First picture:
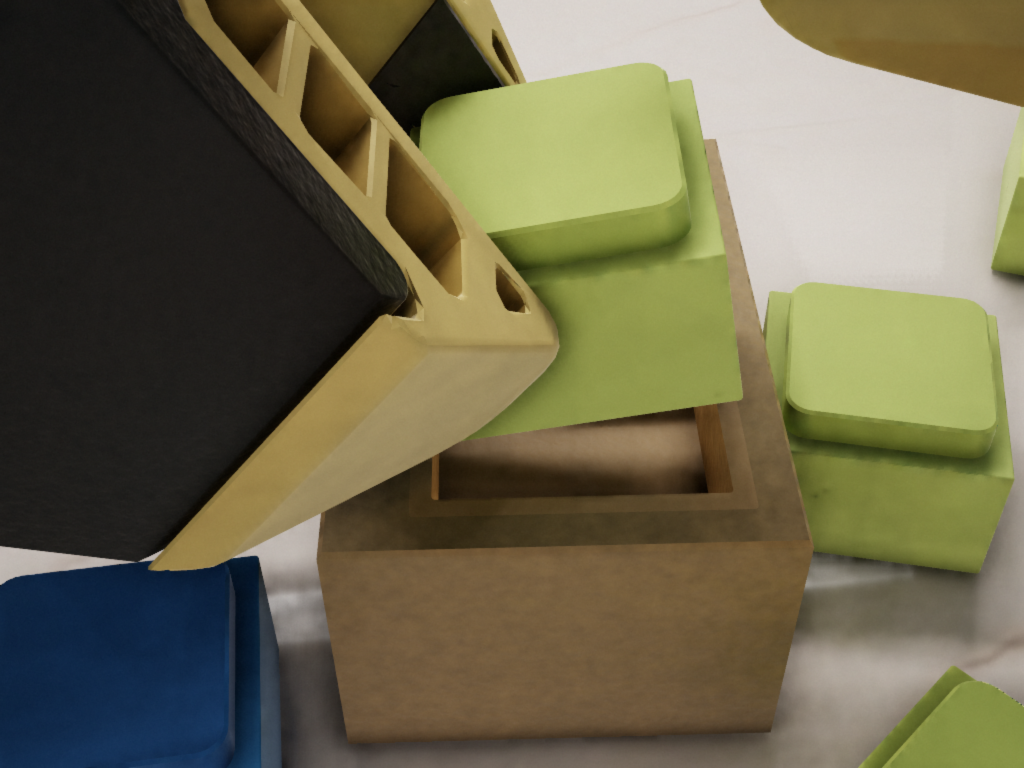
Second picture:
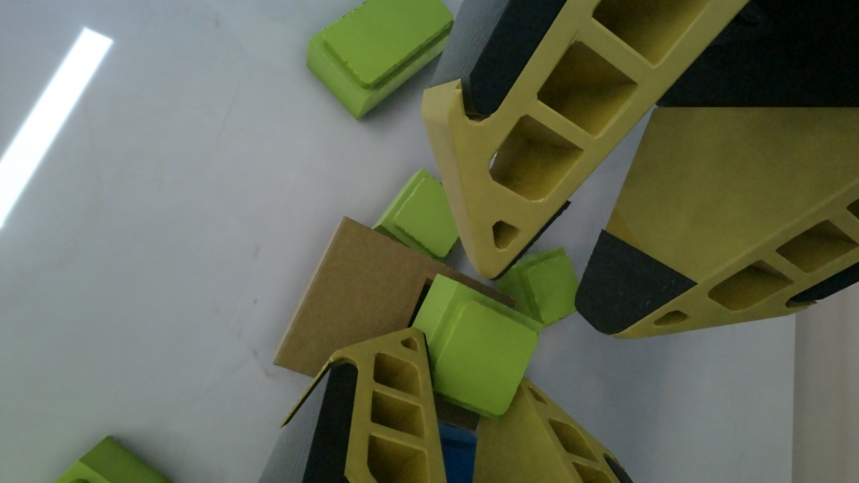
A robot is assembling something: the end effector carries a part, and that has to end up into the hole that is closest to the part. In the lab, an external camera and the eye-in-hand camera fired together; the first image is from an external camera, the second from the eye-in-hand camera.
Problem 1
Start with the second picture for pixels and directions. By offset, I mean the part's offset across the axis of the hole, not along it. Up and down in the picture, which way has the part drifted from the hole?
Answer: Up

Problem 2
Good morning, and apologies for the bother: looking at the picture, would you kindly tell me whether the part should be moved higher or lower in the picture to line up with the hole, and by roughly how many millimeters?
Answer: Lower, by 1.1 mm

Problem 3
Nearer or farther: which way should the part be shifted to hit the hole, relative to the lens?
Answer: Farther

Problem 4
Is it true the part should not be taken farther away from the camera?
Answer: No

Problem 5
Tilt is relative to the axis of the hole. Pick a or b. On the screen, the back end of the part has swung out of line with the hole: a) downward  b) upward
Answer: a

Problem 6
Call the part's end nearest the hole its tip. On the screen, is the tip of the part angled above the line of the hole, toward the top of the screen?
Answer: Yes

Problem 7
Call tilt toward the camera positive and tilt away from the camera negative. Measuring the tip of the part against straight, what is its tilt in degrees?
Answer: -2°

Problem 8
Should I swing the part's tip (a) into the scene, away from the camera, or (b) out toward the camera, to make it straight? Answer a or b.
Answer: b
